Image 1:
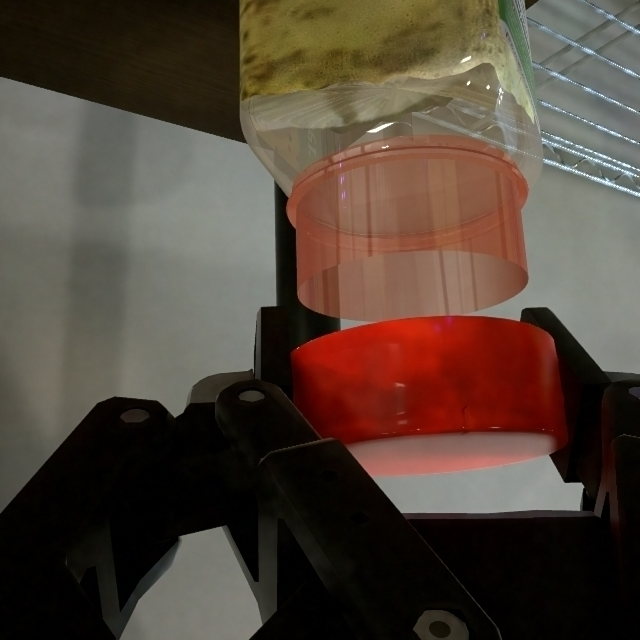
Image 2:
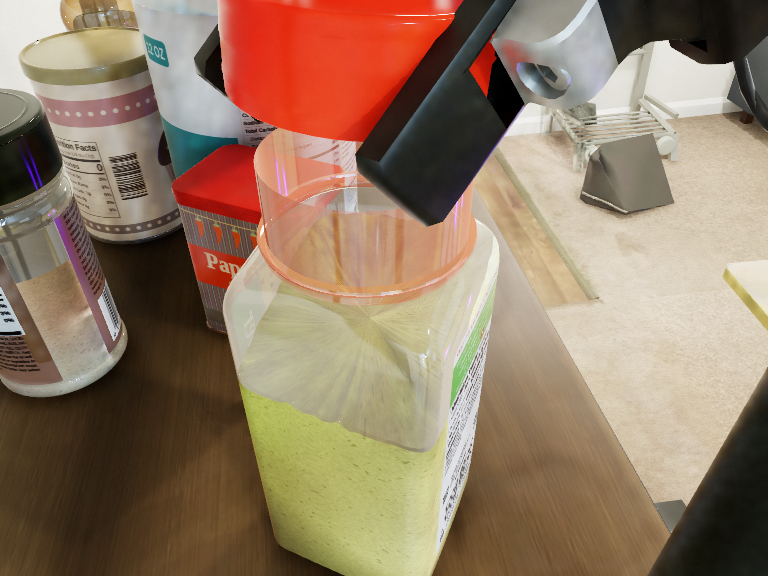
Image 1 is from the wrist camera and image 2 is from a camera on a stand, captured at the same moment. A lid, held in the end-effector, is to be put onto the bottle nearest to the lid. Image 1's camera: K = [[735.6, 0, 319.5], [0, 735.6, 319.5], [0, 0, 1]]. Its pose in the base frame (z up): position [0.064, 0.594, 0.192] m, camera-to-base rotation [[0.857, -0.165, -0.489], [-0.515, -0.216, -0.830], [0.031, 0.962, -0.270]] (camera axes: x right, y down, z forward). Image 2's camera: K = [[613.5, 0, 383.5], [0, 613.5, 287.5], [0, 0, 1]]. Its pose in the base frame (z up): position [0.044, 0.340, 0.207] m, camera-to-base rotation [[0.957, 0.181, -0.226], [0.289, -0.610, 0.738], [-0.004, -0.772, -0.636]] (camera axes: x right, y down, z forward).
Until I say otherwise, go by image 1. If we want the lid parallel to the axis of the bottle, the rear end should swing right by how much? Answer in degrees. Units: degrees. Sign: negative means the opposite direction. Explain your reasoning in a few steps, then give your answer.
Leading end at (415, 360)
20 mm back along its center line: (425, 457)
If it were straight, that would be at (422, 458)
The difference has a component of 3.1 px right
At about 5.09 px/mm, that's 3.1 / 5.09 = 0.6 mm
Its rear end leans asin(0.6 / 20) = 2° that way, so its leading end points left
Answer: -2
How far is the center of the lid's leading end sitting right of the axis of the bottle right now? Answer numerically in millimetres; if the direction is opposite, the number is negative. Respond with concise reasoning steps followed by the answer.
Leading end at (415, 360), bottle at (405, 211)
Gap along the axis ≈ 33.3 mm
Pushed straight on, it lands at (405, 211)
Its miss has a component of 0.1 px left
Scale that way ≈ 4.61 px/mm
Offset = 0.1 / 4.61 = 0.0 mm
Answer: 0.0
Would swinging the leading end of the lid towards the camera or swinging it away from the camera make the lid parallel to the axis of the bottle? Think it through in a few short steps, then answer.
If it were straight, the lid would be seen about 78° from end-on
It's seen about 74° from end-on
Its rear end leans 78 - 74 = 4° towards the camera, so its leading end points away from the camera
Answer: Towards
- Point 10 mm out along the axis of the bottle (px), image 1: (408, 254)
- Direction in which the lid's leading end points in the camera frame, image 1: [-0.05, -0.94, 0.33]
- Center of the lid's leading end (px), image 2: (364, 85)
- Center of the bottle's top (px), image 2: (367, 222)
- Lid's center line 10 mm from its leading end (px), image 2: (366, 33)
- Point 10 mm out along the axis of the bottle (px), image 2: (366, 185)
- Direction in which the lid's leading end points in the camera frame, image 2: [-0.06, 0.79, 0.61]
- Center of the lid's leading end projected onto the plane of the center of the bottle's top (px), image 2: (367, 222)
